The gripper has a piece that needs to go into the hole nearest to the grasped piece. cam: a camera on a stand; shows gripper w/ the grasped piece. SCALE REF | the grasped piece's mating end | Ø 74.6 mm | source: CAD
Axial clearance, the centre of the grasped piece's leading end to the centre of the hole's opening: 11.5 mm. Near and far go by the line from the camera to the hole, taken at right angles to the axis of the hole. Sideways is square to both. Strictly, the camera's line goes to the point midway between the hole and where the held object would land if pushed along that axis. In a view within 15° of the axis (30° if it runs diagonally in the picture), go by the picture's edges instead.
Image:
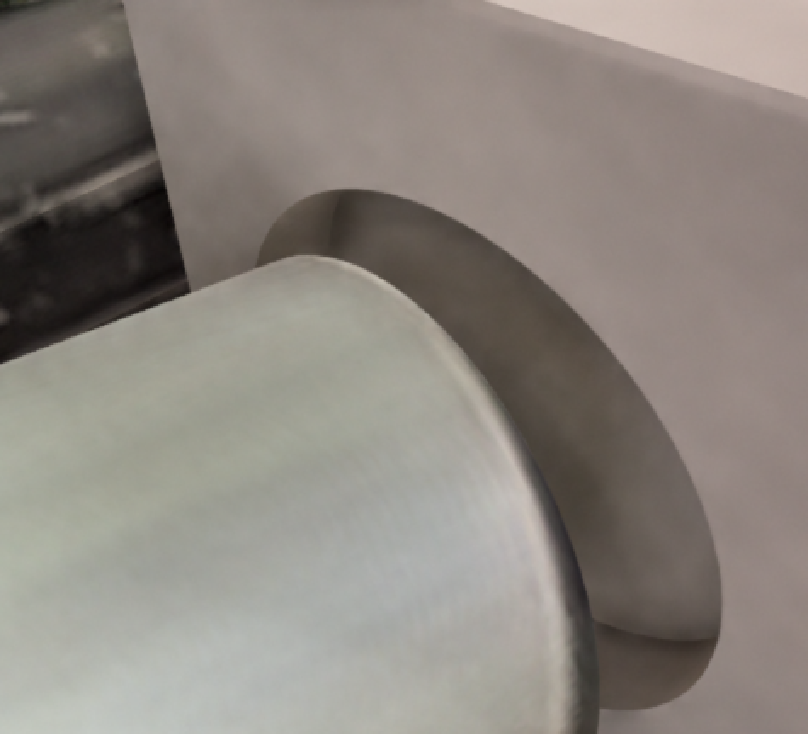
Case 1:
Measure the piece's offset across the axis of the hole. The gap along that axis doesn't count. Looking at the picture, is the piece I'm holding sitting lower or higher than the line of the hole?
lower
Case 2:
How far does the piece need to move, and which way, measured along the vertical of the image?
2.0 mm toward the top
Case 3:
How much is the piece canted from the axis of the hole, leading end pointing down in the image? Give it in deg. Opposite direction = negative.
+11
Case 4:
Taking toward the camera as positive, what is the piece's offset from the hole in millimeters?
-6.3 mm
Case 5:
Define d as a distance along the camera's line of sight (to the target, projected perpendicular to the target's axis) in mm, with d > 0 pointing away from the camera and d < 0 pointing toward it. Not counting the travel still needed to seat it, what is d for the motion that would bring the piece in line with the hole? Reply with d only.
-6.3
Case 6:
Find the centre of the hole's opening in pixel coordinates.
[455, 461]
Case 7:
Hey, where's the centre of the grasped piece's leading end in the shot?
[383, 540]
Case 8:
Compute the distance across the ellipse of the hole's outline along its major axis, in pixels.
624 px
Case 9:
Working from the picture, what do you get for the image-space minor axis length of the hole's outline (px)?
314 px
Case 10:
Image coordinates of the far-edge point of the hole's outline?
[358, 541]
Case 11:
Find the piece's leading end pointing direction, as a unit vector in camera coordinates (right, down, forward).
[0.84, -0.34, 0.43]
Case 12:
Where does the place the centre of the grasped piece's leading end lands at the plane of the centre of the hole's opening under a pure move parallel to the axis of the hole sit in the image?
[446, 488]
